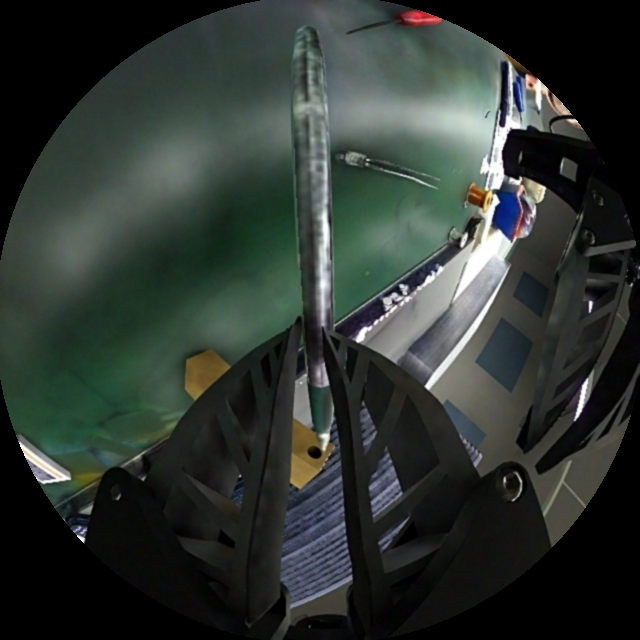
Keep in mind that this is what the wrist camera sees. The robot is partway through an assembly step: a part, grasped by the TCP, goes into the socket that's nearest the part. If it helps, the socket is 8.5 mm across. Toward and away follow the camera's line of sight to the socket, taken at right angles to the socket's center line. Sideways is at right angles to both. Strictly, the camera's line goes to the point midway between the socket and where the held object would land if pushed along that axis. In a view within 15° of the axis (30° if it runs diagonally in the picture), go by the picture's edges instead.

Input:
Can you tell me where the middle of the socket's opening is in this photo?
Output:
(314, 452)
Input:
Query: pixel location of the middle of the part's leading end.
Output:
(324, 451)
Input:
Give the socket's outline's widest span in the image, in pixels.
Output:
15 px
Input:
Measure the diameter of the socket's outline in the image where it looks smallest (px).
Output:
12 px
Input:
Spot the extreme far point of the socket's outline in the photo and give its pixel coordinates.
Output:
(318, 448)
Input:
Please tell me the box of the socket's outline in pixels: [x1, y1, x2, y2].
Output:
[307, 445, 321, 458]
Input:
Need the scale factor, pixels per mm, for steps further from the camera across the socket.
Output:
1.4
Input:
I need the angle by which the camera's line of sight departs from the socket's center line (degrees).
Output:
37 degrees
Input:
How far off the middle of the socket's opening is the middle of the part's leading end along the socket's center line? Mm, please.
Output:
3 mm
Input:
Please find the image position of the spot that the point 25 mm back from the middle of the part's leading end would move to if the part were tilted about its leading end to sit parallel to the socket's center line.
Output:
(346, 427)
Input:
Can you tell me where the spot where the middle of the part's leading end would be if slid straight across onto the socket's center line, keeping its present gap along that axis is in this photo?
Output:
(316, 449)
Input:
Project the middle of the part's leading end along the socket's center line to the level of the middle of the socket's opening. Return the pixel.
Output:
(321, 454)
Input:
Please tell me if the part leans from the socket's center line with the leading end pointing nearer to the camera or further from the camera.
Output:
further
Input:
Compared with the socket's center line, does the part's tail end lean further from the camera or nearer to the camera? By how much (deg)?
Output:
nearer, 15 degrees
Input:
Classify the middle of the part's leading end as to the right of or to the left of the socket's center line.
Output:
right
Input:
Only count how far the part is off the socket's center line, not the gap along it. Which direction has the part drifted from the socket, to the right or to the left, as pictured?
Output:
It has drifted to the right.
